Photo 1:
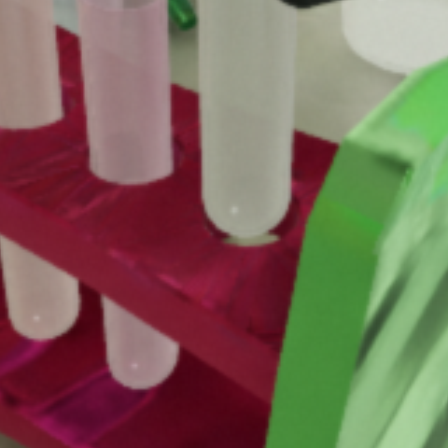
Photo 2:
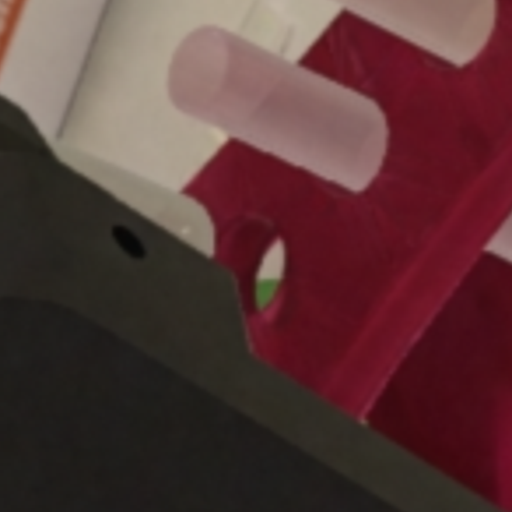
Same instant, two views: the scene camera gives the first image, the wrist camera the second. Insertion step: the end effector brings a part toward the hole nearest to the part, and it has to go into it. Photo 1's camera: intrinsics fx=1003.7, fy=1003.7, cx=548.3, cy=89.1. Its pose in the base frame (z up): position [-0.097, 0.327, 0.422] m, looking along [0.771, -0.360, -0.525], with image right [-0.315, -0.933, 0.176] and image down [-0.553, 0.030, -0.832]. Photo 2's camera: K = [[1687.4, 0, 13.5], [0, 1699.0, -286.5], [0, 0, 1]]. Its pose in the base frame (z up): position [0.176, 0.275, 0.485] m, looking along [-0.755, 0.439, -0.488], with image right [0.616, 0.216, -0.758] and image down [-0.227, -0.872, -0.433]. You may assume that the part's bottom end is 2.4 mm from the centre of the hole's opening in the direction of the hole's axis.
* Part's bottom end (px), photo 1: [247, 226]
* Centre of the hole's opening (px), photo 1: [252, 212]
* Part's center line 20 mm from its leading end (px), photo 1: [247, 103]
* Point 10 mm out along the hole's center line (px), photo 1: [253, 155]
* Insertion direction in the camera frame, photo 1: [-0.18, 0.83, 0.53]
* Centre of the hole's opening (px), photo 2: [243, 264]
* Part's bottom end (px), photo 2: [201, 249]
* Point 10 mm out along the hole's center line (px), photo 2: [188, 242]
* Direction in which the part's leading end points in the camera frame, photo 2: [0.76, 0.44, 0.48]
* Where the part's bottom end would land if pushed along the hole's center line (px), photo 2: [214, 254]
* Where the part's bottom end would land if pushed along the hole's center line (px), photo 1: [246, 239]

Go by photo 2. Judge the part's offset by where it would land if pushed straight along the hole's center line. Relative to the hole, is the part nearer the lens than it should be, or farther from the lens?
Farther

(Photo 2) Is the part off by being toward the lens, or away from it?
Away from the lens, 5.7 mm.
